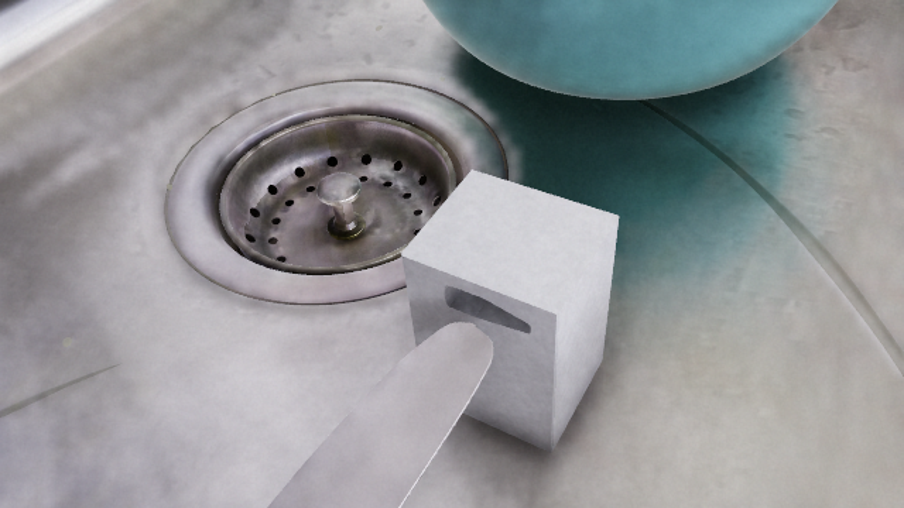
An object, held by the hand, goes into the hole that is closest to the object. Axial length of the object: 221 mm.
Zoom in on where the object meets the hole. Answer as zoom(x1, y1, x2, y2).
zoom(290, 80, 680, 470)
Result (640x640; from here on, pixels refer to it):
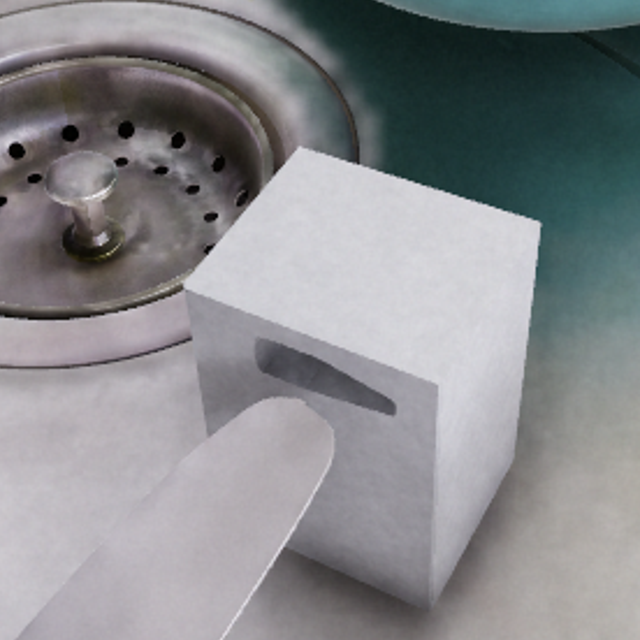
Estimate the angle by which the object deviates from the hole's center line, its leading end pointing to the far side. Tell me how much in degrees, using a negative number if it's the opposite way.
0
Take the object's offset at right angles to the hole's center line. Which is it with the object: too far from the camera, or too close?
Too close to the camera, 4.8 mm.
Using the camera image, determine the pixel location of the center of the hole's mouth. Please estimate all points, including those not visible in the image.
(323,378)
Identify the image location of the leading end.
(305,403)
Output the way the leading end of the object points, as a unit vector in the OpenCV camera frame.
[0.51, -0.64, 0.58]
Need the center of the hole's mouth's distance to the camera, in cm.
15.9 cm
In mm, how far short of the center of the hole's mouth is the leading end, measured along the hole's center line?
7.5 mm
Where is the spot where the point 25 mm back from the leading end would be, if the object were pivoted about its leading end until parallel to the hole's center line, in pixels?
(190,567)
